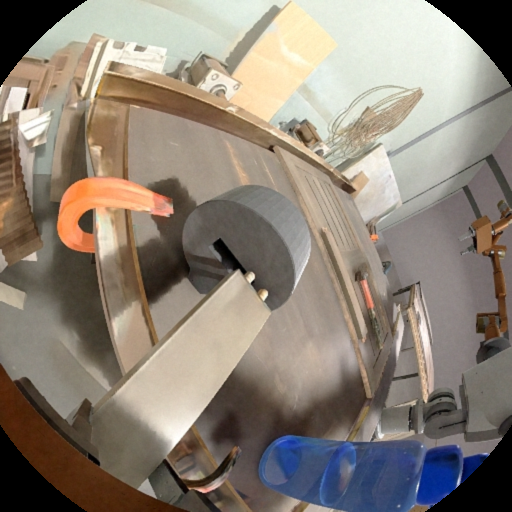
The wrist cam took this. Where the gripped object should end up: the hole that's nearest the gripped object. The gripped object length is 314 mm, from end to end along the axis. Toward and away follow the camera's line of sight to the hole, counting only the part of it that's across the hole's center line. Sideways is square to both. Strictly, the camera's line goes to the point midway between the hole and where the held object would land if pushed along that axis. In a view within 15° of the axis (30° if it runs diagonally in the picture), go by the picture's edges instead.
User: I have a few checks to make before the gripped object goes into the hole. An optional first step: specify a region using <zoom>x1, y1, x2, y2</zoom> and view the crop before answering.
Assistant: <zoom>60, 190, 370, 500</zoom>
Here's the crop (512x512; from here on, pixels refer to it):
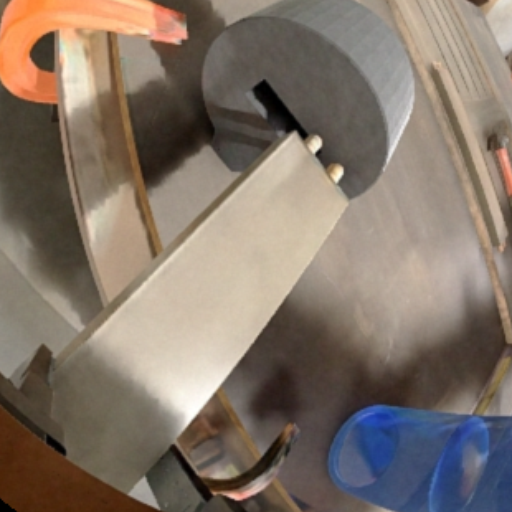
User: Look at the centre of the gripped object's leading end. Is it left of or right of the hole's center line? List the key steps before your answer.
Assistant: Leading end at [326, 154], hole at [282, 122]
Gap along the axis ≈ 2.4 mm
Pushed straight in, it lands at [328, 151]
Its miss has a component of 53.7 px right
Scale that way ≈ 1.85 px/mm
Offset = 53.7 / 1.85 = 29.0 mm
Final answer: Right
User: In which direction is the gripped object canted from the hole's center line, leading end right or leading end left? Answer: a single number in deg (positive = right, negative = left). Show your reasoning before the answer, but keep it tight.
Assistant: Leading end at [326, 154]
50 mm back along its center line: [274, 218]
If it were straight, that would be at [277, 220]
The difference has a component of 3.6 px left
At about 2.28 px/mm, that's 3.6 / 2.28 = 1.6 mm
Its tail end leans asin(1.6 / 50) = 2° that way, so its leading end points right
Final answer: +2
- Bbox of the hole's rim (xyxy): [245, 78, 322, 162]
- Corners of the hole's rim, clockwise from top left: [245, 93], [264, 78], [322, 152], [299, 162]
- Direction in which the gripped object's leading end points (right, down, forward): [0.47, -0.48, 0.74]
